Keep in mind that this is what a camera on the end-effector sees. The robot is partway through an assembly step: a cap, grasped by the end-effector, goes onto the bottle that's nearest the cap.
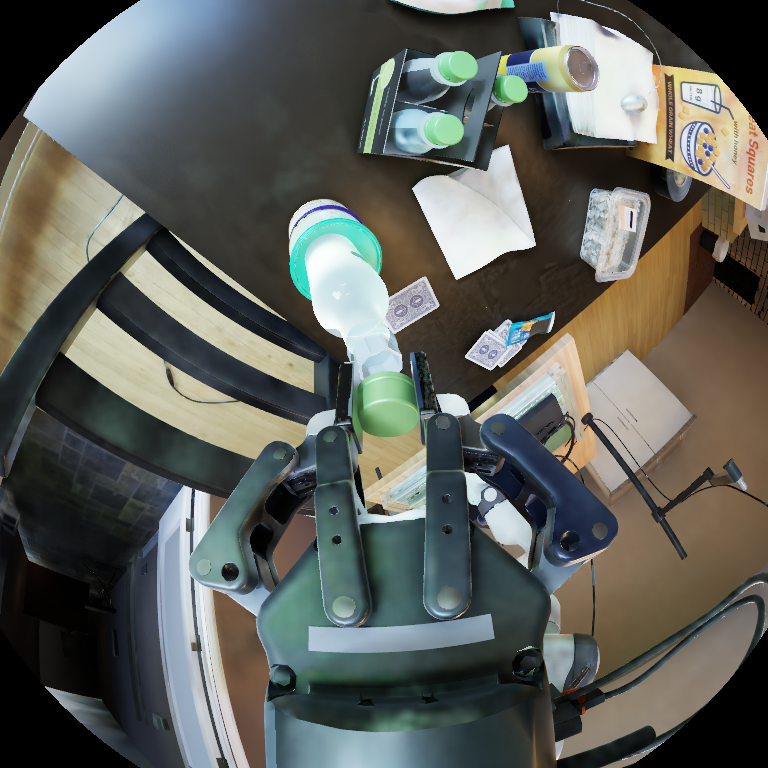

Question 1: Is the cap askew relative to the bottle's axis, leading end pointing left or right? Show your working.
Leading end at (386,392)
10 mm back along its center line: (388,409)
If it were straight, that would be at (393,407)
The difference has a component of 5.9 px left
At about 2.31 px/mm, that's 5.9 / 2.31 = 2.6 mm
Its tail end leans asin(2.6 / 10) = 15° that way, so its leading end points right
Answer: Right
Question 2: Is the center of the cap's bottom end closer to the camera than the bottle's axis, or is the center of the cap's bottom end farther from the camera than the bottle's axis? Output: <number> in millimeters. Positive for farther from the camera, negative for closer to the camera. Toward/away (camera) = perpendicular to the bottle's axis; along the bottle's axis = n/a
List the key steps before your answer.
Leading end at (386,392), bottle at (381,367)
Gap along the axis ≈ 11.2 mm
Pushed straight on, it lands at (379,376)
Its miss has a component of 8.3 px farther from the camera
Scale that way ≈ 1.54 px/mm
Offset = 8.3 / 1.54 = 5.4 mm
Answer: 5.4
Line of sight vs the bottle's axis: 42°
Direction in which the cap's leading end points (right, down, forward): [-0.04, -0.73, 0.68]
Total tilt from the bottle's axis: 15°
